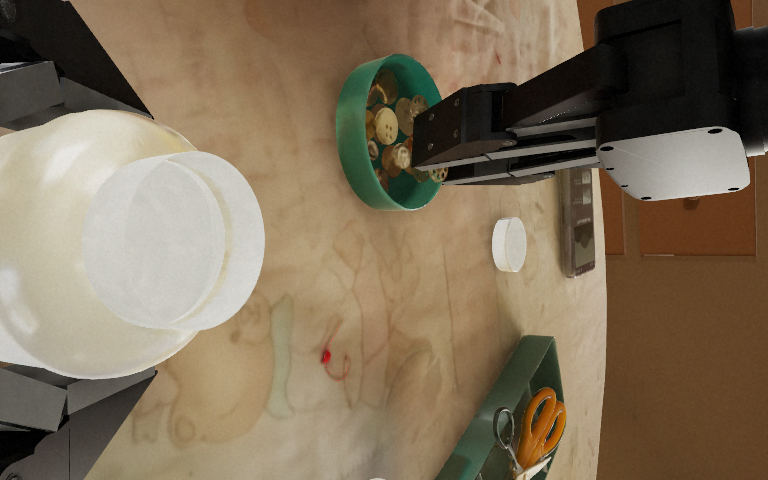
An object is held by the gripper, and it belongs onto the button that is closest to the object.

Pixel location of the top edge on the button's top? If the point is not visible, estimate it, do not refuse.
x=378, y=168
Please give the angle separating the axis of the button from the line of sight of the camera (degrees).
54.4°
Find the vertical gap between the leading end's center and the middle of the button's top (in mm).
30.0 mm
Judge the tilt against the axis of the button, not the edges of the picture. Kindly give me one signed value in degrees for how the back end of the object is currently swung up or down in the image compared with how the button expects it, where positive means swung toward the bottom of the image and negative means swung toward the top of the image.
+4.0°
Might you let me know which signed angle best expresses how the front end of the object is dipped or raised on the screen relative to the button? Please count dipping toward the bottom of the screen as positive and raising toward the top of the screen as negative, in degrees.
-4.0°
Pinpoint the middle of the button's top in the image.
x=380, y=184
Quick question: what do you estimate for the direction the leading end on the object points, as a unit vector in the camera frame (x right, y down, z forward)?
[-0.80, -0.07, 0.59]
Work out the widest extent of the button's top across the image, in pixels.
33 px
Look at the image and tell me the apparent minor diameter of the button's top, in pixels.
19 px
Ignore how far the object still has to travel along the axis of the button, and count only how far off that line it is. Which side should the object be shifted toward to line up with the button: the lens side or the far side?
the far side
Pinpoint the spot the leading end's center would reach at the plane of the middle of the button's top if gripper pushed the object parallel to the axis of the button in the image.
x=374, y=167
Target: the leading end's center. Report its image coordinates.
x=421, y=162
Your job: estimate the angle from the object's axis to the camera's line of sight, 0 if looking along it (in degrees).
57.1°
